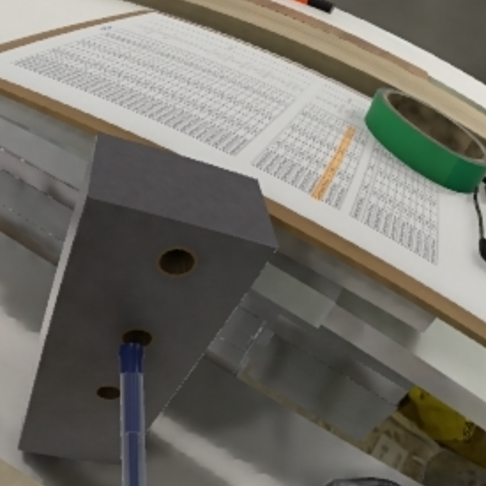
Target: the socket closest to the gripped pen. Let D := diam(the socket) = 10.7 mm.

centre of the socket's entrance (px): [137, 338]
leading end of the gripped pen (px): [131, 347]
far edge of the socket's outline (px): [136, 347]
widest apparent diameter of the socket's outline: 30 px
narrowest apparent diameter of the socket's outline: 18 px
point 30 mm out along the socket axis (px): [136, 412]
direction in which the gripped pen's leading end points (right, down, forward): [-0.04, -0.88, 0.47]
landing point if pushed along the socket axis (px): [131, 334]
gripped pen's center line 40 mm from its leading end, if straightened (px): [129, 454]
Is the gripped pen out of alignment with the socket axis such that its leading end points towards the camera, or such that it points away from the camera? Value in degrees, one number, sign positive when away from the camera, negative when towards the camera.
-15.5
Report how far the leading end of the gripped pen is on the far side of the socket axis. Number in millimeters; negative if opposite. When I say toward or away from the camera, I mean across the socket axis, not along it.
-2.3
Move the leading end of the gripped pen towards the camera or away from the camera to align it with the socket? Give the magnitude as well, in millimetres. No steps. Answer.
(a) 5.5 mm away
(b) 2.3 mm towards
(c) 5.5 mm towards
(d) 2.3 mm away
d
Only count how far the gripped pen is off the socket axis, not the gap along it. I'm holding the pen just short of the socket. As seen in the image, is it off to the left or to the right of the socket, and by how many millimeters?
To the left, 2.0 mm
